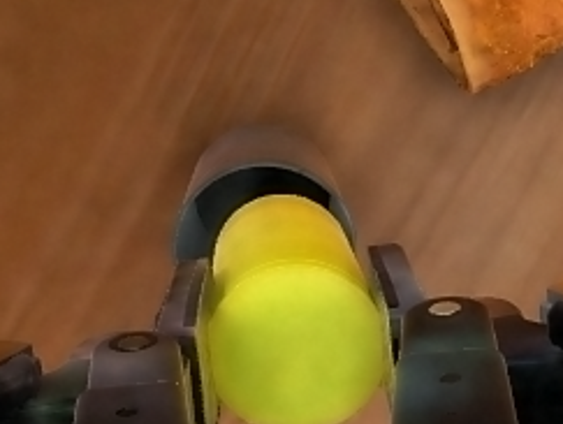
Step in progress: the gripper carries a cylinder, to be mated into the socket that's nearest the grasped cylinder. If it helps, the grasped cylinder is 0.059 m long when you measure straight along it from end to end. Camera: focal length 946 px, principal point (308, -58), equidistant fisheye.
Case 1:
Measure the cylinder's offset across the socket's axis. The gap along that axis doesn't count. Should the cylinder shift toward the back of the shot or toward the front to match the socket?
Toward the back

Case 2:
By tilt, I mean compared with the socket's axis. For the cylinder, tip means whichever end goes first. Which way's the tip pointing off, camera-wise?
Away from the camera.

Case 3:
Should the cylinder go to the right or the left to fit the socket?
It should go to the left.
